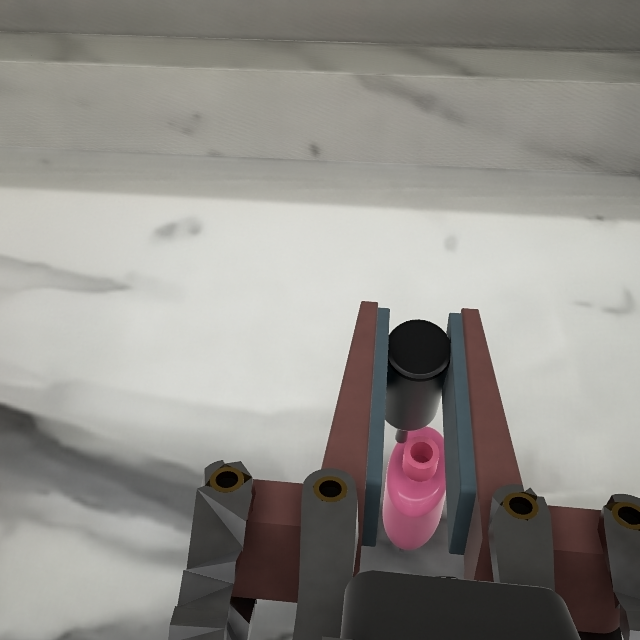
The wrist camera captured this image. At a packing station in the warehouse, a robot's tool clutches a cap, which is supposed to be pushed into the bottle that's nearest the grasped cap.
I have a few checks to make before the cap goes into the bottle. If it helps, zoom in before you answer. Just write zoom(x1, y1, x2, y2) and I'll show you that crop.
zoom(330, 370, 450, 490)
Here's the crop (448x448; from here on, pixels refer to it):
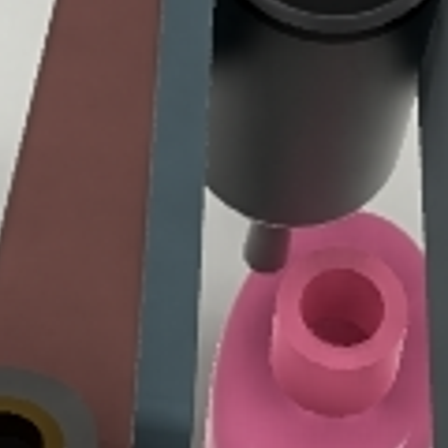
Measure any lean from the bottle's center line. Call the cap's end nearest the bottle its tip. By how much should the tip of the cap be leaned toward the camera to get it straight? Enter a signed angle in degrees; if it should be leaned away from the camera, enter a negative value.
7°
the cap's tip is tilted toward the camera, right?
no
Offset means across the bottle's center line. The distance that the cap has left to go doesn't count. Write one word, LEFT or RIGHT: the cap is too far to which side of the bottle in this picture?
LEFT
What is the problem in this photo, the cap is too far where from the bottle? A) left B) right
A
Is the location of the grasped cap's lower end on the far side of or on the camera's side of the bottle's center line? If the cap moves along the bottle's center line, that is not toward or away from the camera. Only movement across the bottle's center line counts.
far side
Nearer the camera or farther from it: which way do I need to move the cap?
Nearer the camera.
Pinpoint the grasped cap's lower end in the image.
(266, 252)
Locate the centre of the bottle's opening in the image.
(342, 307)
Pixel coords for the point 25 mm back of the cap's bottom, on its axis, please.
(284, 158)
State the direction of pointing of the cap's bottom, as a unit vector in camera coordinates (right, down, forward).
[0.04, 0.43, 0.90]
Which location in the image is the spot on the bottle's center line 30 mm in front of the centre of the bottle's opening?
(368, 149)
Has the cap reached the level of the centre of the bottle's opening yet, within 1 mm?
yes
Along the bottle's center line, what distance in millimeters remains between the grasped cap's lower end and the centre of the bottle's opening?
1 mm
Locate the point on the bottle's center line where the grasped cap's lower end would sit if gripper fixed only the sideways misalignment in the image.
(342, 302)
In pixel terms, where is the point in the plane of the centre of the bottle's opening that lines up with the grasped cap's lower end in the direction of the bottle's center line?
(265, 256)
